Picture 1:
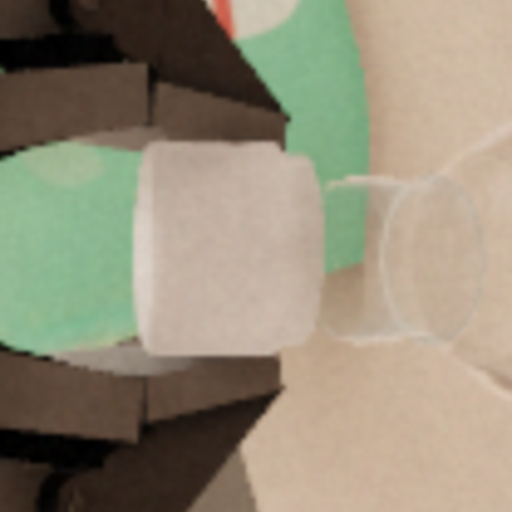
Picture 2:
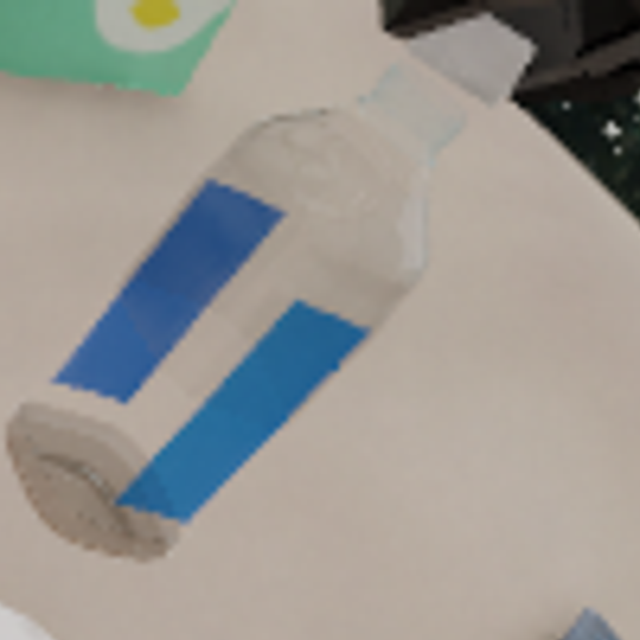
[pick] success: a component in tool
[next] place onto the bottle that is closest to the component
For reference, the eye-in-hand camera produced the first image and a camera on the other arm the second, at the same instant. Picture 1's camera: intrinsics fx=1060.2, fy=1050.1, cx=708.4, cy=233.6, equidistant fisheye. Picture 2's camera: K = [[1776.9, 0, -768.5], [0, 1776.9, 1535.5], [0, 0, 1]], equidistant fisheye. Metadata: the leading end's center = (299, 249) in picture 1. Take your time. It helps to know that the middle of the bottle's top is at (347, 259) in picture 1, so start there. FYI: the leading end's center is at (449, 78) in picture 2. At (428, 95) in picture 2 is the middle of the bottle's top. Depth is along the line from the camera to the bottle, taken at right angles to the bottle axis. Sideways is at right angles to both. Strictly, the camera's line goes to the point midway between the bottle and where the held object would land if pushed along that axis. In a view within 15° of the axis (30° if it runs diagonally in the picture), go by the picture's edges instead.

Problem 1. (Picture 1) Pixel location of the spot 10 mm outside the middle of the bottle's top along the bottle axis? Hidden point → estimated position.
(292, 259)
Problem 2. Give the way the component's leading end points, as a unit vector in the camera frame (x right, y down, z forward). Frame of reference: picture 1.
[0.81, 0.02, 0.59]
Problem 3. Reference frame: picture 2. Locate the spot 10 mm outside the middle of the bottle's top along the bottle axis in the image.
(447, 73)
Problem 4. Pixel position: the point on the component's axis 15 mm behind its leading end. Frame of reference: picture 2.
(472, 39)
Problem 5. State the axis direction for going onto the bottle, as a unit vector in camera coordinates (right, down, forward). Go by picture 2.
[-0.19, 0.19, 0.96]
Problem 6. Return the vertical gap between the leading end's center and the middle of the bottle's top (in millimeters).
8.8
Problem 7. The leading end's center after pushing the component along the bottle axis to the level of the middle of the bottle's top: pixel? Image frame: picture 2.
(432, 98)
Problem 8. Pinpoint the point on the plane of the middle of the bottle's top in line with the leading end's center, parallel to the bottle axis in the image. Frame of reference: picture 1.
(348, 249)
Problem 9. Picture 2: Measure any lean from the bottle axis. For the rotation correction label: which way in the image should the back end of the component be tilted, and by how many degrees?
Right, 9°
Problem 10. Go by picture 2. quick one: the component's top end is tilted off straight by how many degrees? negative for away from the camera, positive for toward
-11°
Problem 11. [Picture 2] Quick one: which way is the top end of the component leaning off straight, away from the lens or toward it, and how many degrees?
Away from the lens, 11°
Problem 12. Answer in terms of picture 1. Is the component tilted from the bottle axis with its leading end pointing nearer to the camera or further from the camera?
nearer
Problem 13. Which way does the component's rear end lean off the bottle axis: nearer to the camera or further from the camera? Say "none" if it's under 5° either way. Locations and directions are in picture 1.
further
